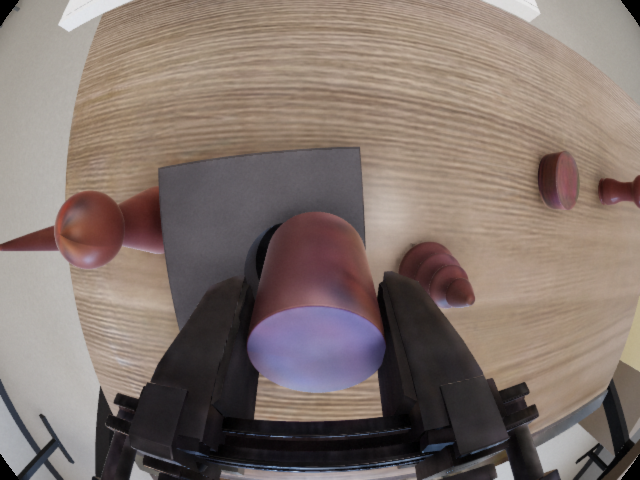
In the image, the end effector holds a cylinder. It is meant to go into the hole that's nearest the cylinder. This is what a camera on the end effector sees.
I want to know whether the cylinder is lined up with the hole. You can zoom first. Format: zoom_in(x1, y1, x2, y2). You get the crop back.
zoom_in(150, 130, 420, 400)
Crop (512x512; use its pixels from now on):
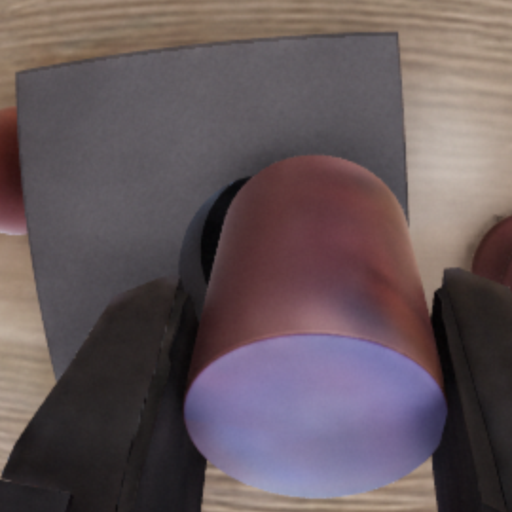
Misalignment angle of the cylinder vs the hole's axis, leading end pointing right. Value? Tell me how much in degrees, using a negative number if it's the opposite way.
1
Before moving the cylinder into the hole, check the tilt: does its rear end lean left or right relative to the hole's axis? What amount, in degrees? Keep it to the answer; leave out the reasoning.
1° left
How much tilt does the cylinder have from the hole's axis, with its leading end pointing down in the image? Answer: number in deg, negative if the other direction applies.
-26
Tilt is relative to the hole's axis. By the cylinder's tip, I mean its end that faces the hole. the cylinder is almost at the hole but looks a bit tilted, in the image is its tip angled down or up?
its tip is angled up.
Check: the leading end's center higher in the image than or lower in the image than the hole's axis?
higher
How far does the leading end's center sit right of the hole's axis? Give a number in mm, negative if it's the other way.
10.6
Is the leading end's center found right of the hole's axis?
yes
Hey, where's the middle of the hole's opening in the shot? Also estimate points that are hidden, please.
(266, 281)
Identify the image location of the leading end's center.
(315, 250)
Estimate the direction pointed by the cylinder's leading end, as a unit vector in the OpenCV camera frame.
[0.00, -0.54, 0.84]
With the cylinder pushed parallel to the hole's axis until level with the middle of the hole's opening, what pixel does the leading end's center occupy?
(314, 237)
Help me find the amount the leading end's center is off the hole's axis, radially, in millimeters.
14.4
